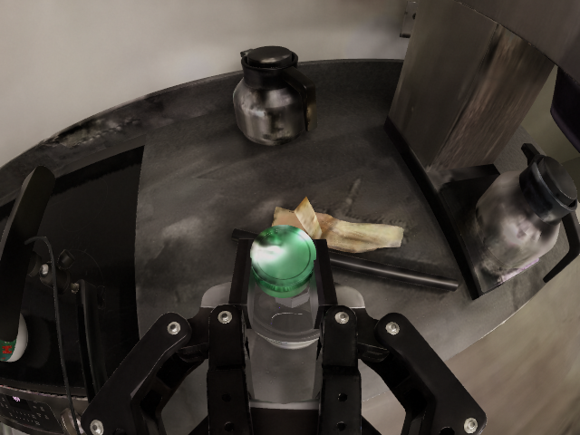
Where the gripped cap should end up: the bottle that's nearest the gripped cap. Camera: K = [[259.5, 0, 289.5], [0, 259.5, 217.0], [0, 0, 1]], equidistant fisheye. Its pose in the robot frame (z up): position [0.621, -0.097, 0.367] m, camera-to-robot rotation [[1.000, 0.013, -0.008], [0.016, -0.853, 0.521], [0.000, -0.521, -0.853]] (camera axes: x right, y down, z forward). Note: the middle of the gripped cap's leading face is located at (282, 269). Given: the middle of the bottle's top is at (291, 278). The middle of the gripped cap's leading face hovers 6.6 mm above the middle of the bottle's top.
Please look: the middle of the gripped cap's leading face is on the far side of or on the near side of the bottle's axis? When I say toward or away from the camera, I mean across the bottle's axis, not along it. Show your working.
Leading end at (282, 269), bottle at (291, 278)
Gap along the axis ≈ 6.6 mm
Pushed straight on, it lands at (282, 273)
Its miss has a component of 5.4 px to the far side
Scale that way ≈ 1.78 px/mm
Offset = 5.4 / 1.78 = 3.0 mm
Answer: far side

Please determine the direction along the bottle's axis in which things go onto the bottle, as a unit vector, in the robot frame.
[0.00, 0.00, -1.00]

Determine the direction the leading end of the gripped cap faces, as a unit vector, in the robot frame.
[-0.03, -0.01, -1.00]

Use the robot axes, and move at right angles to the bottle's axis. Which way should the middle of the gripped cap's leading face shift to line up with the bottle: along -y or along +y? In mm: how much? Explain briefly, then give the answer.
Move right ≈ 4.4 mm, along [1.00, 0.05, 0.00]
Move to the far side ≈ -3.1 mm, along [-0.05, 1.00, 0.00]
y: 4.4 × 0.05 + -3.1 × 1.0 = -2.9 mm
Answer: 2.9 mm -y

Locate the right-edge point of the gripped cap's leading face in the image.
(312, 268)

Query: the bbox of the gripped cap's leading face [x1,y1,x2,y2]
[252, 242, 312, 298]

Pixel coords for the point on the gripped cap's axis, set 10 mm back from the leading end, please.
(282, 261)

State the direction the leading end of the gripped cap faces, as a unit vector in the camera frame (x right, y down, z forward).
[-0.03, 0.53, 0.85]

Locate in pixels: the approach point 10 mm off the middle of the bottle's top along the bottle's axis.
(291, 272)

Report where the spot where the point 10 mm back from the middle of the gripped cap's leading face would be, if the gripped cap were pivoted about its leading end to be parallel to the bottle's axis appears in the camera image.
(282, 261)

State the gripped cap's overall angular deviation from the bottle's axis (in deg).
2
